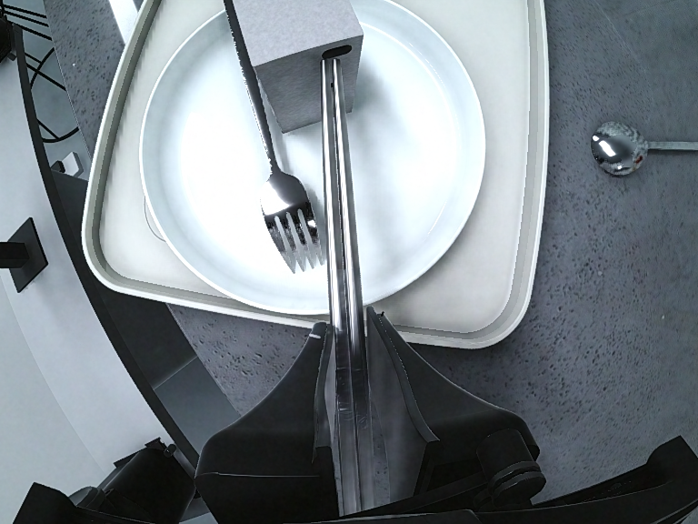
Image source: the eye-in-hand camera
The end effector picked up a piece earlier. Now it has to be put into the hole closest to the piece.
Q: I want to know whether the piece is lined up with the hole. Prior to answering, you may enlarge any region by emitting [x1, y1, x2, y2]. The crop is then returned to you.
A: [270, 10, 400, 140]
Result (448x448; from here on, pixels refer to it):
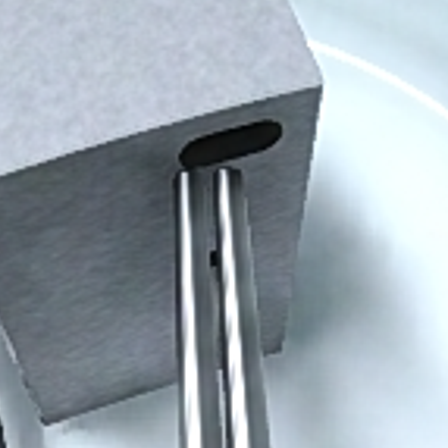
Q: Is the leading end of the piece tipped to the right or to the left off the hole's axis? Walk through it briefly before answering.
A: Leading end at (208, 172)
20 mm back along its center line: (218, 344)
If it were straight, that would be at (270, 335)
The difference has a component of 51.8 px to the left
At about 10.04 px/mm, that's 51.8 / 10.04 = 5.2 mm
Its tail end leans asin(5.2 / 20) = 15° that way, so its leading end points to the right
So: right
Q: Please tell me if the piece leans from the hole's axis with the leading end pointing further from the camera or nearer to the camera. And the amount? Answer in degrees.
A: further, 2 degrees
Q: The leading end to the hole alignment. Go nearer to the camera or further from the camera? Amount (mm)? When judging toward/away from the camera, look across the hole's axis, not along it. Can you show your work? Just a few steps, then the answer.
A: Leading end at (208, 172), hole at (231, 144)
Gap along the axis ≈ 1.7 mm
Pushed straight in, it lands at (203, 159)
Its miss has a component of 5.0 px further from the camera
Scale that way ≈ 4.38 px/mm
Offset = 5.0 / 4.38 = 1.1 mm
So: nearer, 1.1 mm
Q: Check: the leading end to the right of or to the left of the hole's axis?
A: left
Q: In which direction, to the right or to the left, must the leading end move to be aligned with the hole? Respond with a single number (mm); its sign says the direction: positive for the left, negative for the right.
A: -3.3
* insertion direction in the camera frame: [-0.32, -0.94, -0.06]
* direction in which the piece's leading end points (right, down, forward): [-0.06, -1.00, -0.06]
